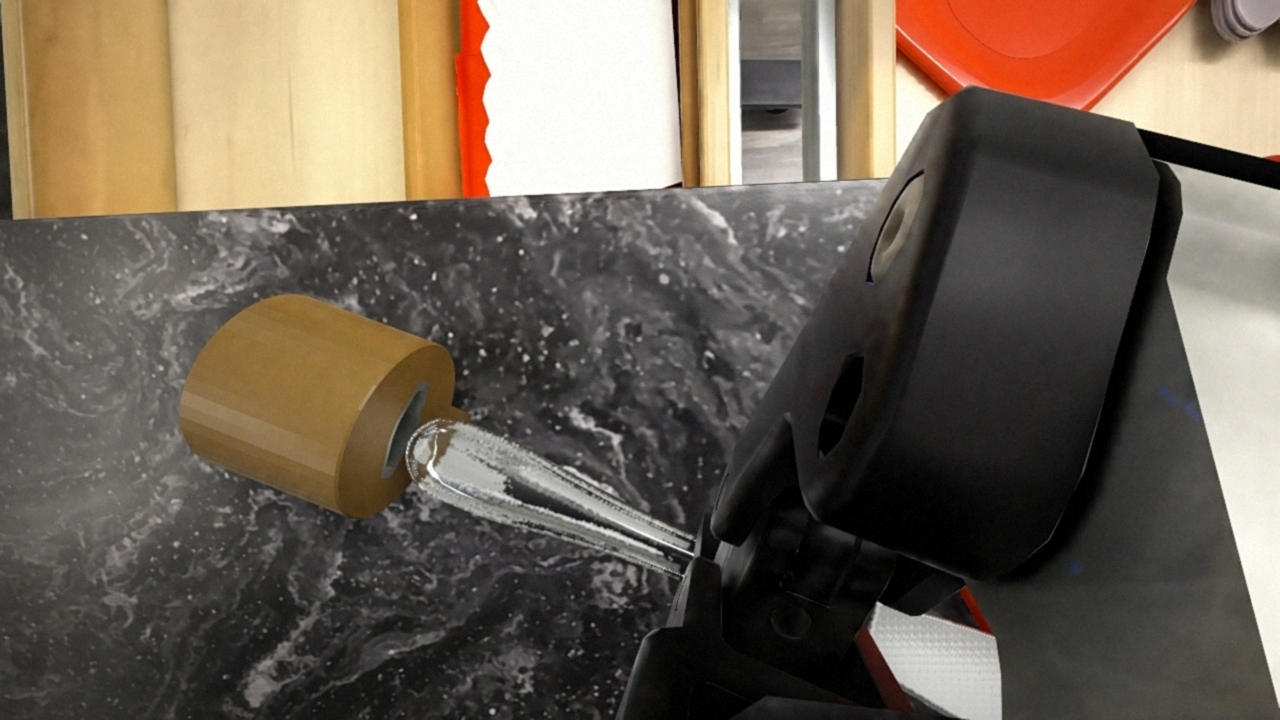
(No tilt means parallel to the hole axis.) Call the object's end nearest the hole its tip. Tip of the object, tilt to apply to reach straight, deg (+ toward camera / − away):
5.3°
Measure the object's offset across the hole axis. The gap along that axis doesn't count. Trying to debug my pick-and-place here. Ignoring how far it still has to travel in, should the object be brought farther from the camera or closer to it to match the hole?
Closer
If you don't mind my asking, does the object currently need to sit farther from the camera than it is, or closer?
closer
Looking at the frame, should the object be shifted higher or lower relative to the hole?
Higher
